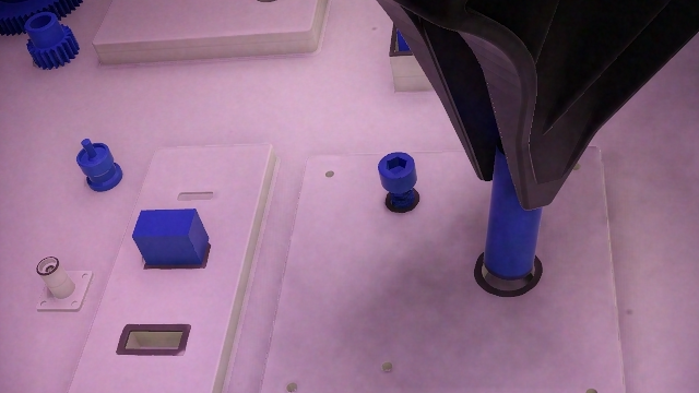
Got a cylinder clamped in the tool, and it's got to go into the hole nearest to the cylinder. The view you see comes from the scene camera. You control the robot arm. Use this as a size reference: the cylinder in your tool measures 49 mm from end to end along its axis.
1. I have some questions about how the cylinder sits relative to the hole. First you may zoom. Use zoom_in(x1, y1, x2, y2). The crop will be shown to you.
zoom_in(420, 160, 560, 300)
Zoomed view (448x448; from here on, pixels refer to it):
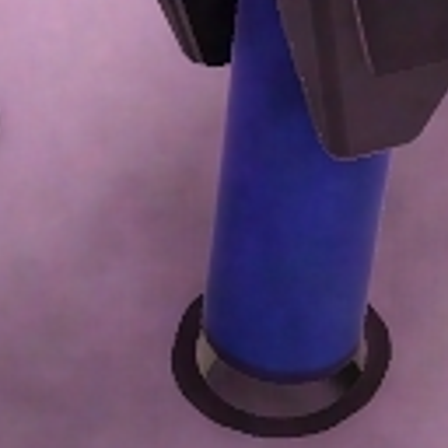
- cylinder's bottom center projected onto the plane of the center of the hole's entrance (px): (282, 350)
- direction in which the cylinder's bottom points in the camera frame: [0.02, 0.75, 0.66]
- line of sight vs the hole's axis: 37°
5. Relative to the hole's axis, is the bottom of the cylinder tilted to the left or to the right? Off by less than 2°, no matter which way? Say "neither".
left
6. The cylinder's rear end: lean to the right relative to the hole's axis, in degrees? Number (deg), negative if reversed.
8
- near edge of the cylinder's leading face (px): (285, 387)
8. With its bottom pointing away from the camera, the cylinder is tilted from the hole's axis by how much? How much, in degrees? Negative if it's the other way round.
-7
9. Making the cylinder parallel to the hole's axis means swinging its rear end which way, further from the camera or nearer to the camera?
nearer
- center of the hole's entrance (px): (280, 349)
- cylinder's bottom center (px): (280, 329)
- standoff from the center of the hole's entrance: 4 mm
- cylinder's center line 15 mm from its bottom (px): (295, 222)
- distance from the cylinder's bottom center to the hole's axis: 0 mm
